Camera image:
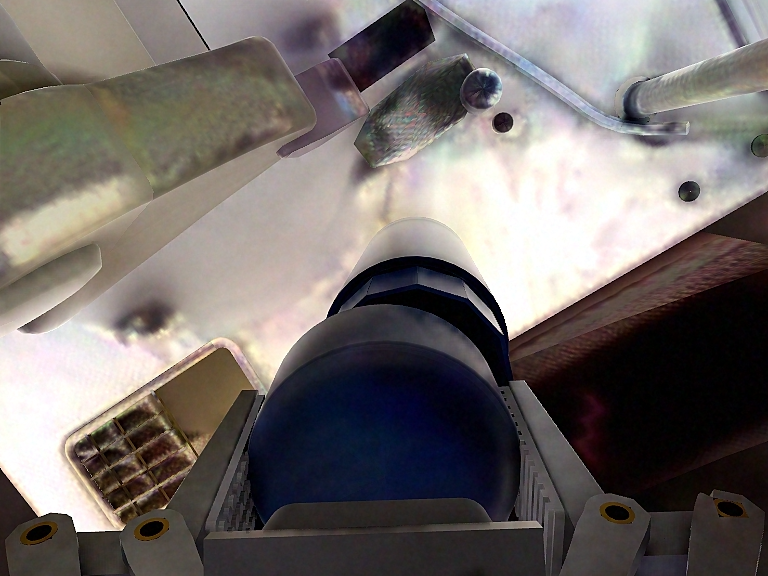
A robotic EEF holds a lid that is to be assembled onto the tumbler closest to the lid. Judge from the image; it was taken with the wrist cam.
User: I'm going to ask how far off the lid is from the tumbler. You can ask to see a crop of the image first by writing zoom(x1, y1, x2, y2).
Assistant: zoom(150, 146, 580, 576)
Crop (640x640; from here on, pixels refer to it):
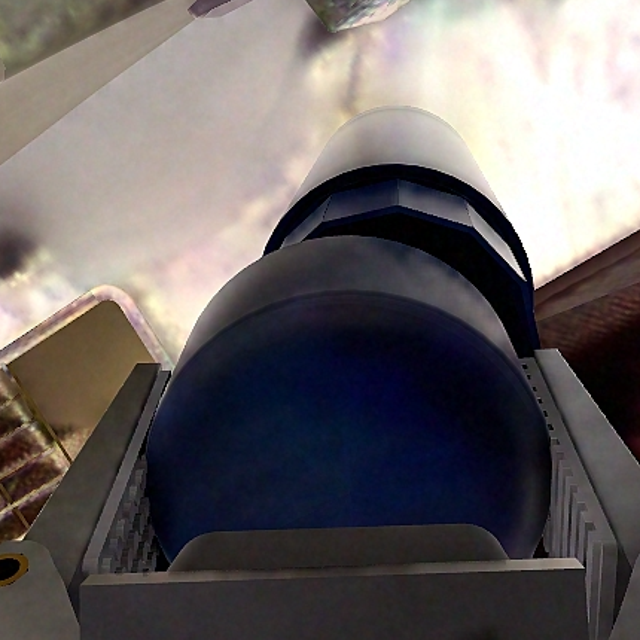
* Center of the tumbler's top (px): (393, 349)
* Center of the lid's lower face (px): (348, 397)
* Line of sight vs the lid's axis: 26°
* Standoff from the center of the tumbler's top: 8.2 mm
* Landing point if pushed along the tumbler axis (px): (350, 380)
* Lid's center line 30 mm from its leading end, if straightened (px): (338, 472)
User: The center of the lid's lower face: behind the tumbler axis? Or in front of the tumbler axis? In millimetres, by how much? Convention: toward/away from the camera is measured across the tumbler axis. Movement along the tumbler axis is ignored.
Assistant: Behind, 7.5 mm
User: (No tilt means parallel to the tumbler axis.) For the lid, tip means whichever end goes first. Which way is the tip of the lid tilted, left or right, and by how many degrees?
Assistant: Left, 3 degrees
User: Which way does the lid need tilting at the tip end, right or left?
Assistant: Right
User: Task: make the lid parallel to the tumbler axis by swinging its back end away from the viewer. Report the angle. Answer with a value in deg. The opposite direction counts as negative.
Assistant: -2
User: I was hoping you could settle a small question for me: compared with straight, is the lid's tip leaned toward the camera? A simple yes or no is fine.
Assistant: Yes
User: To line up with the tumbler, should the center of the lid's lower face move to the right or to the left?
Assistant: Right
